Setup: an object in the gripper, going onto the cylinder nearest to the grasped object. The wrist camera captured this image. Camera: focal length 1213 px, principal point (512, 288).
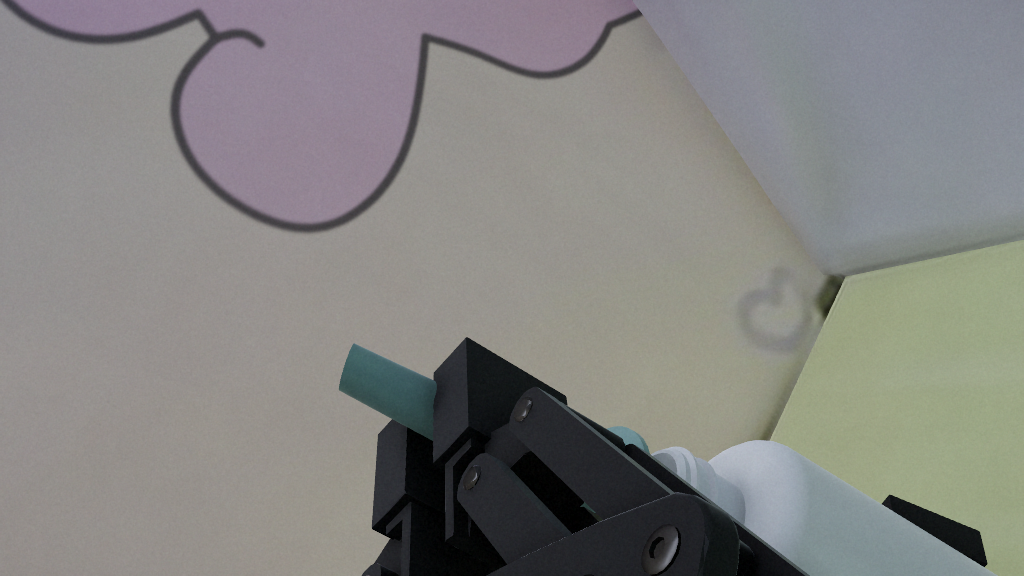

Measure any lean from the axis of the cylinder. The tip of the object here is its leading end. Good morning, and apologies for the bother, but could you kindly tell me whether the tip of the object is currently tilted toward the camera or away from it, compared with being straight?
Away

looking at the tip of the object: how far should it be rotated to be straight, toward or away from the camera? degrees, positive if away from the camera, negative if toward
-13°

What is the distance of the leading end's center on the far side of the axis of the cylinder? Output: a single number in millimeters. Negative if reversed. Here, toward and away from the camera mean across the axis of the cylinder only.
0

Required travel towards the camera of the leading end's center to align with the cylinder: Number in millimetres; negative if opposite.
0

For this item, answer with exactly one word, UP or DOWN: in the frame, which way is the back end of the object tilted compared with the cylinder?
DOWN

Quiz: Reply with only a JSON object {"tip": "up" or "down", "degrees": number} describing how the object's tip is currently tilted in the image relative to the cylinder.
{"tip": "up", "degrees": 4}

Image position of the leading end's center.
(602, 494)

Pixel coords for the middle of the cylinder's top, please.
(634, 513)

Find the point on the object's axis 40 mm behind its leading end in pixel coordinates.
(385, 386)

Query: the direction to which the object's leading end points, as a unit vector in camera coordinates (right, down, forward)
[0.78, 0.45, 0.43]

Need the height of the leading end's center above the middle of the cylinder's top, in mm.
6 mm

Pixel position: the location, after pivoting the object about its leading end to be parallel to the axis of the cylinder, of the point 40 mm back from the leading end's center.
(379, 361)

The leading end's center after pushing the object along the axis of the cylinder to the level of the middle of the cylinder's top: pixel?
(633, 513)
